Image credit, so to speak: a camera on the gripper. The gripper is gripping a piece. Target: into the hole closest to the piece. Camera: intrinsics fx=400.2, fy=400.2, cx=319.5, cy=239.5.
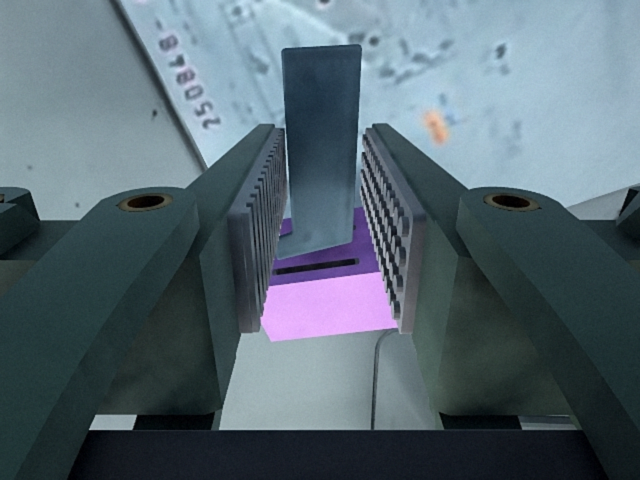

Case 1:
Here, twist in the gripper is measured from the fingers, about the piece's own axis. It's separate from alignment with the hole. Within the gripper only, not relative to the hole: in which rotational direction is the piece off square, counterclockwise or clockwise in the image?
Counterclockwise

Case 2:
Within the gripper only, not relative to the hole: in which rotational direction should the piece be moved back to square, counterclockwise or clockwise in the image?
Clockwise

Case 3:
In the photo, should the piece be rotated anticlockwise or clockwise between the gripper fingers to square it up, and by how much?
It should be rotated 24.2° clockwise between the fingers.

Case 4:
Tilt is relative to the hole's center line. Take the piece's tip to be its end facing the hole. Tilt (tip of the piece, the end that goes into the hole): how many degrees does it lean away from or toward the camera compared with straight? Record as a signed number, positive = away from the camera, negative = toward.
-10.2°

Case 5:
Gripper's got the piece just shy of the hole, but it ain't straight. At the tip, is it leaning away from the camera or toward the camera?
Toward

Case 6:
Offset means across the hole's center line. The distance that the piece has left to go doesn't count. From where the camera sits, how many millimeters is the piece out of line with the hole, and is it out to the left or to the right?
1.7 mm, to the right

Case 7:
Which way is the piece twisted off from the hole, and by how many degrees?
Counterclockwise, 24.6°

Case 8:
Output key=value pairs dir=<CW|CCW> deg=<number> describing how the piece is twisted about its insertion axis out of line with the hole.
dir=CCW deg=24.6

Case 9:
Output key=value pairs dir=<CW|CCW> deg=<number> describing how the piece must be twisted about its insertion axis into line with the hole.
dir=CW deg=24.6

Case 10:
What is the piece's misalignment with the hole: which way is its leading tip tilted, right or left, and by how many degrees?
Left, 15.6 degrees

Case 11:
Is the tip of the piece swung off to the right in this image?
No.

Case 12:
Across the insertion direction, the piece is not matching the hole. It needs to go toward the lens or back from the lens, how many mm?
Back from the lens, 2.3 mm.

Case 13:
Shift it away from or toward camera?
Away
